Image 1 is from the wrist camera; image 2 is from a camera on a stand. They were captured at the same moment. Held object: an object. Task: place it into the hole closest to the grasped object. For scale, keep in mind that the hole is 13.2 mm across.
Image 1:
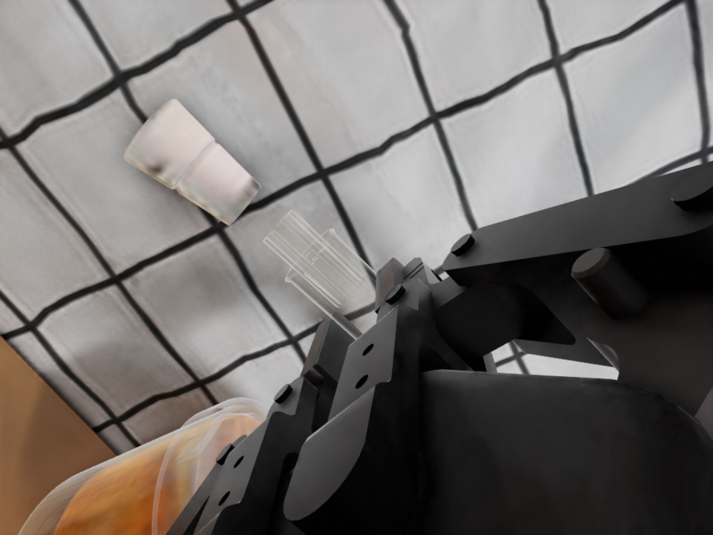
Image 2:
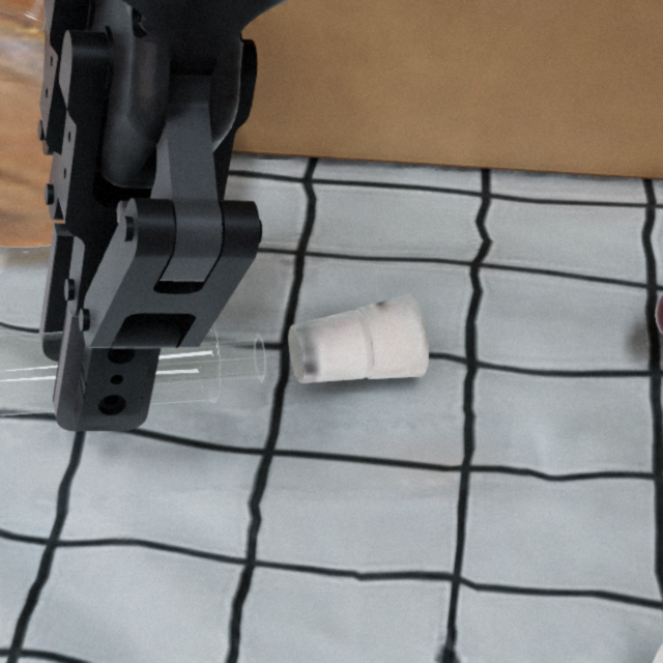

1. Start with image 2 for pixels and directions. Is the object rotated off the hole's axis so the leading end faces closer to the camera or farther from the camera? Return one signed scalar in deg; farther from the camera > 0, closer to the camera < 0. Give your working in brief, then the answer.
If it were straight, the object would be seen about 79° from end-on
It's seen about 77° from end-on
Its rear end leans 79 - 77 = 2° closer to the camera, so its leading end points farther from the camera
Answer: 2

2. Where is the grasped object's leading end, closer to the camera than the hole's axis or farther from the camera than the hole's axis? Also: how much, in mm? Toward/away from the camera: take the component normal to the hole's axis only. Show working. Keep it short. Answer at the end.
Image 2: leading end at (259, 357), hole at (295, 354)
Image 1: leading end at (277, 225), hole at (245, 206)
Let g be the gap along the axis, d the offset away from image 2's camera, and s the offset downward in image 2
s ≈ -0.6 mm
In image 2 it looks 8.9 mm out along the axis: 0.98 g + 0.22 d = 8.9
In image 1 it looks -1.5 mm across the axis (down is positive): 0.49 d - 0.87 s = -1.5
Solving: g = 10.0 mm, d = -4.1 mm
Answer: 4.1 mm closer

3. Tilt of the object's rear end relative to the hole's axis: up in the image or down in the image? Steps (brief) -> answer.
Leading end at (259, 357)
50 mm back along its center line: (59, 371)
If it were straight, that would be at (60, 389)
The difference has a component of 17.3 px up in the image
At about 4.12 px/mm, that's 17.3 / 4.12 = 4.2 mm
Its rear end leans asin(4.2 / 50) = 5° that way, so its leading end points down in the image
Answer: up

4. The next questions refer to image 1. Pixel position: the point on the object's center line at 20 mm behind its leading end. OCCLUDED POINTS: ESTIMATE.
(328, 271)

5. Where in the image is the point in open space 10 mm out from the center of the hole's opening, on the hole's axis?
(272, 228)

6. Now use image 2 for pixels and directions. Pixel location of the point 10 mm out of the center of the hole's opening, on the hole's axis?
(257, 360)

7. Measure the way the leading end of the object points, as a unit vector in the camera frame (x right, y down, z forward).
[0.96, -0.07, 0.26]

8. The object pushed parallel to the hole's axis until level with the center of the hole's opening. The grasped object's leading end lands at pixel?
(298, 351)

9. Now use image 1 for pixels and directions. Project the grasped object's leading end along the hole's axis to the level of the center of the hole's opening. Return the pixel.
(249, 202)

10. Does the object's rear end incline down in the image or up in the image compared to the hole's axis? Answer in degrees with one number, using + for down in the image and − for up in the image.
3

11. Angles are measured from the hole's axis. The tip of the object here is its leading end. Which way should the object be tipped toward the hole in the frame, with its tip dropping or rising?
dropping
